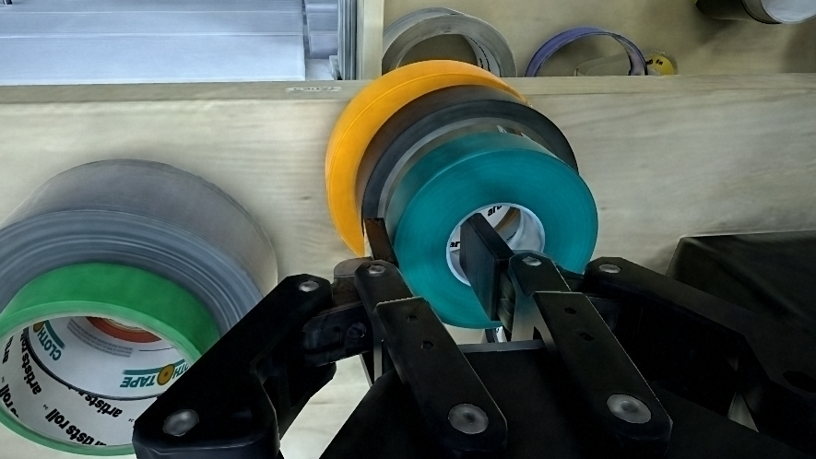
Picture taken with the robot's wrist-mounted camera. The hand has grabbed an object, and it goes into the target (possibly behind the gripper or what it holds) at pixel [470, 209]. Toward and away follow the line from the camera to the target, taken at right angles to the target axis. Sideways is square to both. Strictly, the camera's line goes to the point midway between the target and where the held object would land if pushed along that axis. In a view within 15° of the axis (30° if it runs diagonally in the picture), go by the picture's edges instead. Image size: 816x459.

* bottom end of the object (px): (478, 222)
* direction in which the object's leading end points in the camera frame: [-0.06, -0.43, 0.90]
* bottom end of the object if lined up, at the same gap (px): (484, 231)
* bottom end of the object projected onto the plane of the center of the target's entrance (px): (465, 200)
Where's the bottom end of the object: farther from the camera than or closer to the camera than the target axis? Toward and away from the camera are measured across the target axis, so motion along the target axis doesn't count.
closer
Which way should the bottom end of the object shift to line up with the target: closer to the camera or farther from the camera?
farther
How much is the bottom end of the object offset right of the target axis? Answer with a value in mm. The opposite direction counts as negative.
0
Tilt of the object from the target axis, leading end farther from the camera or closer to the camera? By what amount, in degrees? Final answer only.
4° farther
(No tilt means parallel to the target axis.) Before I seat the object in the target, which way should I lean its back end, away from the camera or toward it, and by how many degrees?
Away from the camera, by 4 degrees.
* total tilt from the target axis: 4°
